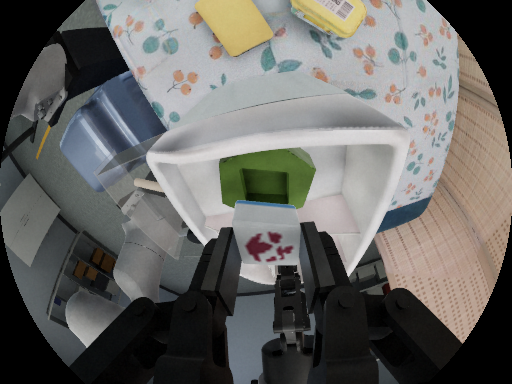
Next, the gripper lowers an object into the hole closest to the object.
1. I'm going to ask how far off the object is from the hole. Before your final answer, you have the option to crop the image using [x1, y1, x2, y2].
[190, 130, 350, 290]
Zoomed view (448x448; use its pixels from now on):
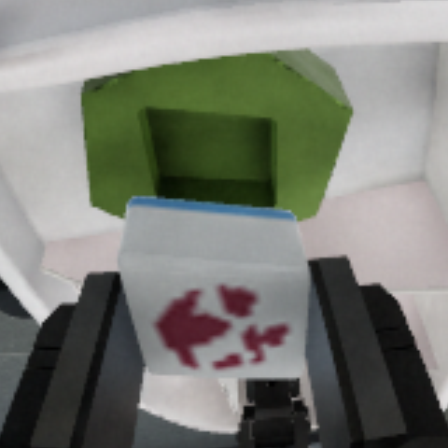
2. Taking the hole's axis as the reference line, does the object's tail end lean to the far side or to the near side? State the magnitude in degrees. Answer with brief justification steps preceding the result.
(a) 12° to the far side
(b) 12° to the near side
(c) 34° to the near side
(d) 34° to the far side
If it were straight, the object would be seen about 53° from end-on
It's seen about 41° from end-on
Its tail end leans 53 - 41 = 12° to the near side, so its leading end points to the far side
Final answer: b
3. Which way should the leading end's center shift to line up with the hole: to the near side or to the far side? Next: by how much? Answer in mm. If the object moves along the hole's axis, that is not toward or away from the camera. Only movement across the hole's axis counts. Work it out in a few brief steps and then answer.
Leading end at (218, 259), hole at (213, 163)
Gap along the axis ≈ 32.3 mm
Pushed straight in, it lands at (212, 153)
Its miss has a component of 9.7 px to the near side
Scale that way ≈ 3.02 px/mm
Offset = 9.7 / 3.02 = 3.2 mm
Final answer: 3.2 mm to the far side
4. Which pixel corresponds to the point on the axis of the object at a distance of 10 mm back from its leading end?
(220, 295)
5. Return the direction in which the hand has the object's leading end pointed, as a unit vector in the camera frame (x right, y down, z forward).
[0.02, -0.52, 0.86]
